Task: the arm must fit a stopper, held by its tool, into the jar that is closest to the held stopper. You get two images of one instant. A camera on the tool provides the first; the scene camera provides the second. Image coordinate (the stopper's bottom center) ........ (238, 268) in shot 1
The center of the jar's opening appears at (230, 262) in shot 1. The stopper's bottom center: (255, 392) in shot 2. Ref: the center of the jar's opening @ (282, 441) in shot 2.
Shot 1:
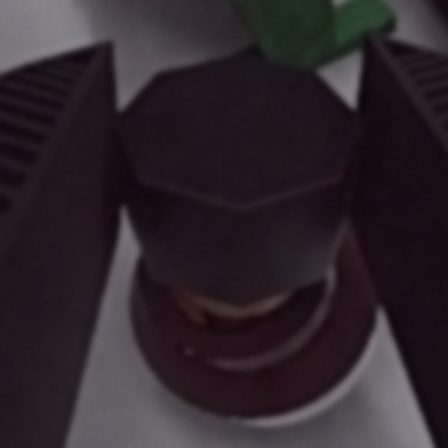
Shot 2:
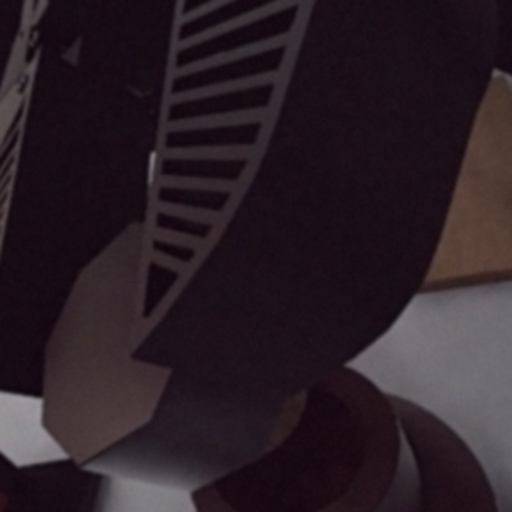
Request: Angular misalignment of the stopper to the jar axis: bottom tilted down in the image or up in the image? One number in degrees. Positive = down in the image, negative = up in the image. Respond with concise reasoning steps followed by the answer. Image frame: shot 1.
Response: Bottom at (238, 268)
20 mm back along its center line: (238, 172)
If it were straight, that would be at (208, 221)
The difference has a component of 53.9 px up in the image
At about 7.0 px/mm, that's 53.9 / 7.0 = 7.7 mm
Its top leans asin(7.7 / 20) = 23° that way, so its bottom points down in the image
Answer: +23

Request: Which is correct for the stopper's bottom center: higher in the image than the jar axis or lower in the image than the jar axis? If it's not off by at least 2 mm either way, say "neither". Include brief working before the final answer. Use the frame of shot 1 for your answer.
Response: Bottom at (238, 268), jar at (230, 262)
Gap along the axis ≈ 7.5 mm
Pushed straight in, it lands at (246, 281)
Its miss has a component of 19.5 px down in the image
Scale that way ≈ 5.6 px/mm
Offset = 19.5 / 5.6 = 3.5 mm
Answer: Lower
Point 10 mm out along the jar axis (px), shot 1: (217, 242)
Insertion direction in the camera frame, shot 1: [0.15, 0.50, 0.85]
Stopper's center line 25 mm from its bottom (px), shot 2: (132, 341)
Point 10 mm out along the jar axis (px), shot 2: (257, 402)
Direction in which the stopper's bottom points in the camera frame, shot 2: [0.74, 0.39, 0.55]
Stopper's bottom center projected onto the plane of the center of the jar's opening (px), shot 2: (274, 420)
